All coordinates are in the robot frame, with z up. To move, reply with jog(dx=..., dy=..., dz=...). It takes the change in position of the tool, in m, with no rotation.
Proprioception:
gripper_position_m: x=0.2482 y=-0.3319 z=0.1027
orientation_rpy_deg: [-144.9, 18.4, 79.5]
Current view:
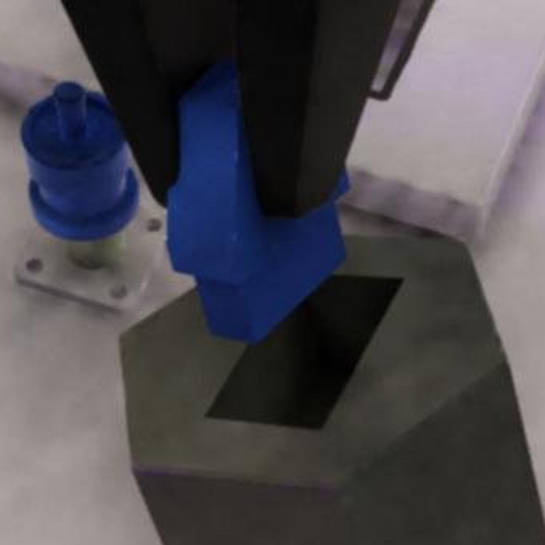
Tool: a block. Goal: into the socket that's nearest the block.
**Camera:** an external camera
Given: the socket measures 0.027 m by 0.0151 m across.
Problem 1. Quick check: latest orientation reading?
[-144.9, 18.4, 79.5]
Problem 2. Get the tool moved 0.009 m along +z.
jog(dx=0.0000, dy=0.0000, dz=0.0090)
